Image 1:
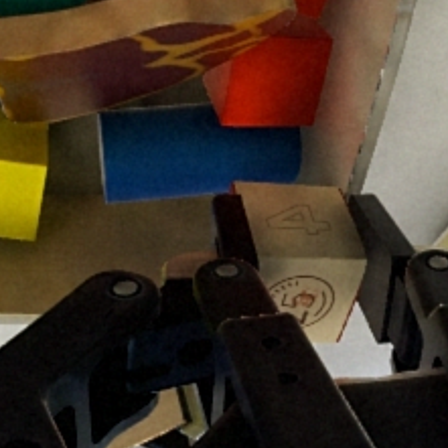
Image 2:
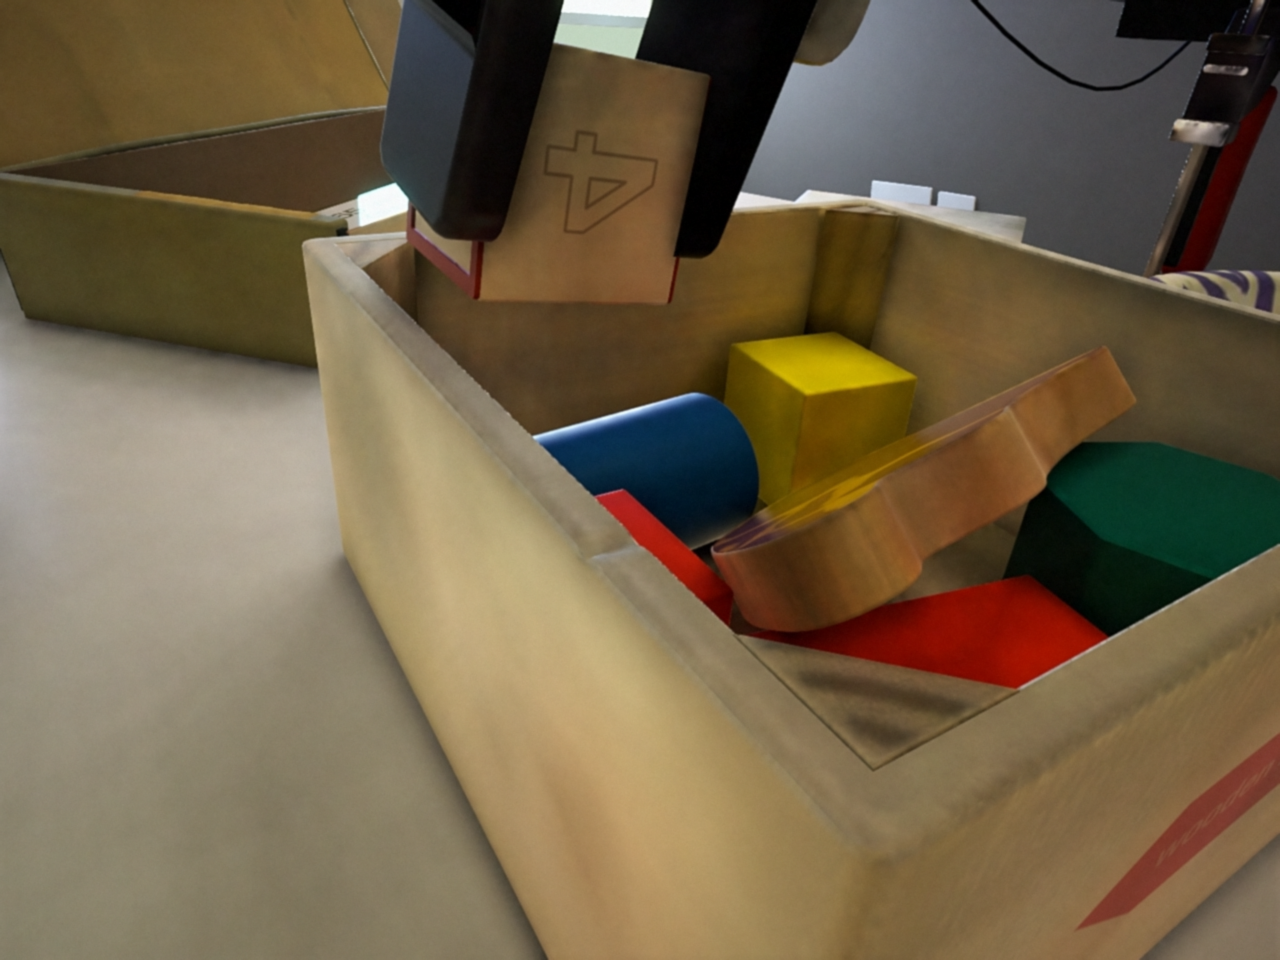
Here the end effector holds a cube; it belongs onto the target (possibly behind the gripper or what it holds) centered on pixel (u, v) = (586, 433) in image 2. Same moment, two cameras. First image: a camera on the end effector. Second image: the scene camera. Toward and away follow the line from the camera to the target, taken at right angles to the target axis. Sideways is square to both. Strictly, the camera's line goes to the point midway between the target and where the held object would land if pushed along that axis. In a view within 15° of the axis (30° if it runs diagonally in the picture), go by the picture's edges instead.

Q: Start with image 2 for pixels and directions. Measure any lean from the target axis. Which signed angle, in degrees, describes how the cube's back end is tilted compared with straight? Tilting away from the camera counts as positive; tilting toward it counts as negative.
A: +2°

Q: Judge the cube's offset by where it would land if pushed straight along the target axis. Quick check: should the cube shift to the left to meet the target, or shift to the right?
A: It should shift to the right.

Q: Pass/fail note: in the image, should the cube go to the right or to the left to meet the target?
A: To the right

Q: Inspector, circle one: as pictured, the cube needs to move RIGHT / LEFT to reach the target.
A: Right

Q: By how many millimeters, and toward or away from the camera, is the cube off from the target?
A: 9.8 mm toward the camera.

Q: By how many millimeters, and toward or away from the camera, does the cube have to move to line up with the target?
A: 9.8 mm away from the camera.

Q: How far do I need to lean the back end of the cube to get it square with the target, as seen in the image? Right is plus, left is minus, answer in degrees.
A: -7°

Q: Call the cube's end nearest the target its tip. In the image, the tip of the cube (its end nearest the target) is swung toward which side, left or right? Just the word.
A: left
